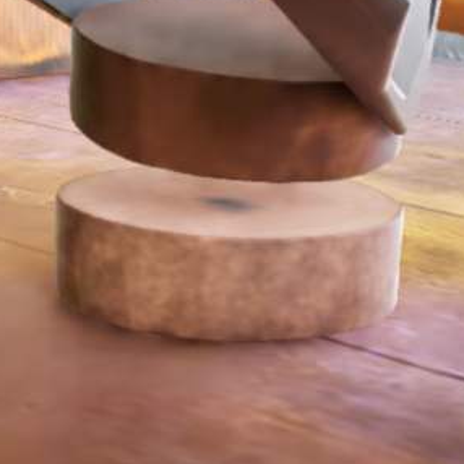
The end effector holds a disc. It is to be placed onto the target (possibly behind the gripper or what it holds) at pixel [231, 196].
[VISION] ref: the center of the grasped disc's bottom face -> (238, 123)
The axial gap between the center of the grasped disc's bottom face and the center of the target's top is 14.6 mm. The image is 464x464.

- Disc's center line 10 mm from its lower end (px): (243, 74)
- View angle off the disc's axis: 72°
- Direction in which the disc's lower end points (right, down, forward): [-0.10, 0.93, 0.36]
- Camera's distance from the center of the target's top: 24.6 cm
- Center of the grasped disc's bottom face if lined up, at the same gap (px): (235, 124)
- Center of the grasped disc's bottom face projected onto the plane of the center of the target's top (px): (234, 195)

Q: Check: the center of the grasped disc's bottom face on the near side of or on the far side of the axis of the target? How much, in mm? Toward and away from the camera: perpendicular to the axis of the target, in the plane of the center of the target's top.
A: 0.7 mm to the far side

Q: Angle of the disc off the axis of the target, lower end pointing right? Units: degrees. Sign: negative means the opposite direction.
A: -2

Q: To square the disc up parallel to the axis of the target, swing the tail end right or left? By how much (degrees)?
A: 2° left

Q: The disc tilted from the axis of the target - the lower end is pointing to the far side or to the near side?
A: Far side
